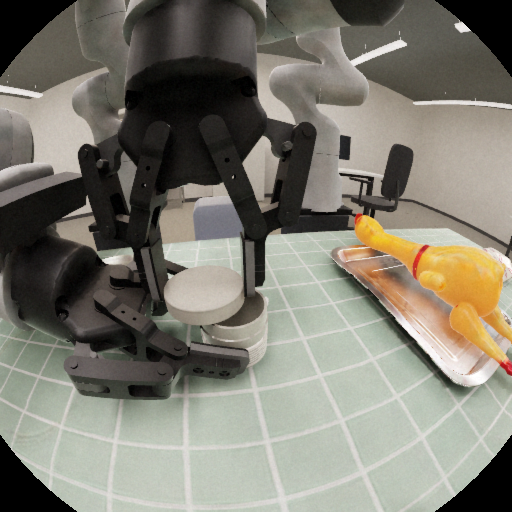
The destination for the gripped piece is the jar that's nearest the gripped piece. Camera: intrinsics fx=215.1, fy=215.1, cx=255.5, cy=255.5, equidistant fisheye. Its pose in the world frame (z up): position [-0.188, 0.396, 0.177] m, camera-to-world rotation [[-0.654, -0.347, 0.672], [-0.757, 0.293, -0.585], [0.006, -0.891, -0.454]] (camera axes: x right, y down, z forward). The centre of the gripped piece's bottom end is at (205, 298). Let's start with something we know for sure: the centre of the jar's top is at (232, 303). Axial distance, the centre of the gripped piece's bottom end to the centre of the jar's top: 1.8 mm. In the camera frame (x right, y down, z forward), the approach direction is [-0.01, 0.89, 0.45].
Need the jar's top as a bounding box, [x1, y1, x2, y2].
[197, 284, 266, 328]
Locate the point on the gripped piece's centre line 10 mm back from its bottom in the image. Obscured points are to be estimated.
(203, 286)
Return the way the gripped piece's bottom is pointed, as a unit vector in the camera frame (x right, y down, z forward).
[0.01, 0.90, 0.44]
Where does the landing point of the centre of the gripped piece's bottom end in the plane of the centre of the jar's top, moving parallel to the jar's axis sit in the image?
(205, 300)
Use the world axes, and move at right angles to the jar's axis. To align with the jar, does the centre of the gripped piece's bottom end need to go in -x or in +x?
-x
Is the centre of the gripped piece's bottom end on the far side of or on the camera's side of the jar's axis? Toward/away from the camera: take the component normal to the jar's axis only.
Far side
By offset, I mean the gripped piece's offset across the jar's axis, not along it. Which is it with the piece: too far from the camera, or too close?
Too far from the camera, 6.4 mm.
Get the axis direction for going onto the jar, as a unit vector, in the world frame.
[0.00, 0.00, -1.00]
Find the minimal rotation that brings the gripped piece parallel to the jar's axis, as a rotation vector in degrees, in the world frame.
[0, -2, 0]
